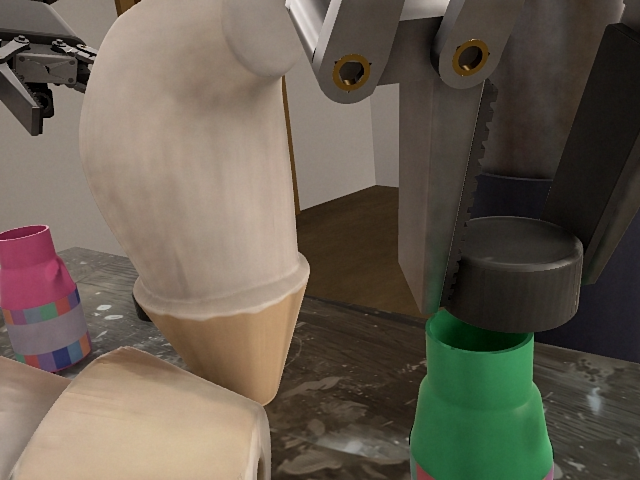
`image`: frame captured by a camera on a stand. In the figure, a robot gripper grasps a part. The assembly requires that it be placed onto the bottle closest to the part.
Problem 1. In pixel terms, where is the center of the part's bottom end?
x=505, y=297

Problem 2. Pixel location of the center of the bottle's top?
x=478, y=327

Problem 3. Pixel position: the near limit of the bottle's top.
x=476, y=354

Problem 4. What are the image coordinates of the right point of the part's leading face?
x=577, y=302

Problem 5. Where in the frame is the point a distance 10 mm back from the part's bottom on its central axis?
x=507, y=264

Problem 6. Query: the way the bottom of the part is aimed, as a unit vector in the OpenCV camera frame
[0.08, 0.92, 0.38]

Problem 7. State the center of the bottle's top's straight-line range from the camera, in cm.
15.1 cm

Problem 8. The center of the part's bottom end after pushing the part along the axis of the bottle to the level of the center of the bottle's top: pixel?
x=504, y=319

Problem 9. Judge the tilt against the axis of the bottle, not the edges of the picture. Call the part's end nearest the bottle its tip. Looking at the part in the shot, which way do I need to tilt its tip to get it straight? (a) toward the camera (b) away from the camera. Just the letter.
a

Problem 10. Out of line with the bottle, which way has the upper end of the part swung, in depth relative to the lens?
Toward the lens

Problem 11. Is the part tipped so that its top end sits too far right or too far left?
right

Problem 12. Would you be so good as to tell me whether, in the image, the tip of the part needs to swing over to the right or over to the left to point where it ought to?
It needs to swing 2° over to the right.

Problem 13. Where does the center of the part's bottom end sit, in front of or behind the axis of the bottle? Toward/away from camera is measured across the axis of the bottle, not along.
behind

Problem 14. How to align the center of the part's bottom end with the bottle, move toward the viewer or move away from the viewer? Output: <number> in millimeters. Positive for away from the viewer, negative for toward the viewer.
-5.2

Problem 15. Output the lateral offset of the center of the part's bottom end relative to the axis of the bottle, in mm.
8.7 mm
